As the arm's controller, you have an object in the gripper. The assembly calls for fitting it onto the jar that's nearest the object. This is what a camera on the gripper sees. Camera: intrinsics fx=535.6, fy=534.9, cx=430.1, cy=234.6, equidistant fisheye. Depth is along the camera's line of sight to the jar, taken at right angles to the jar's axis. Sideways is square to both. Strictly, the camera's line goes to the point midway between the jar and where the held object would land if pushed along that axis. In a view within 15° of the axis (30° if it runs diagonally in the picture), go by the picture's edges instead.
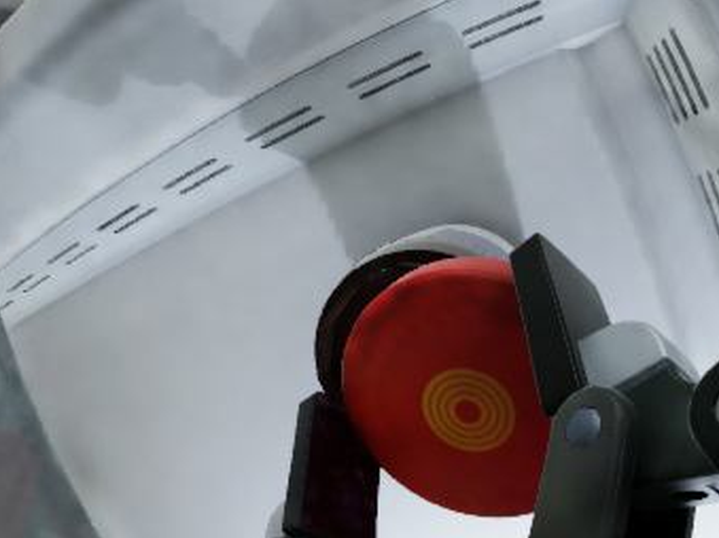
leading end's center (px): [481, 388]
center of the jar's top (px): [414, 370]
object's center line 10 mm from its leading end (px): [469, 409]
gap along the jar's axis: 1.59 cm
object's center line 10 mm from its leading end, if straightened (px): [477, 404]
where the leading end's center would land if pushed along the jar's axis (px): [487, 367]
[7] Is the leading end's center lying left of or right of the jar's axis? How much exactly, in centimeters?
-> 1.72 cm right
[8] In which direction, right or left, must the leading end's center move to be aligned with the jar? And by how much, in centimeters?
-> 1.72 cm left
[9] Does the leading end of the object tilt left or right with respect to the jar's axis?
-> right
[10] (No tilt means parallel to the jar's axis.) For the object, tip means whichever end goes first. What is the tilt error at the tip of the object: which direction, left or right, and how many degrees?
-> Right, 6°
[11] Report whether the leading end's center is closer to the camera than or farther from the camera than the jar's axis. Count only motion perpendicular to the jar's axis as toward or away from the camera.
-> closer
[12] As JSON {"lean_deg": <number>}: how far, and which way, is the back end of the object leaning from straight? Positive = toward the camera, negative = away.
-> {"lean_deg": -12}
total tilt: 14°
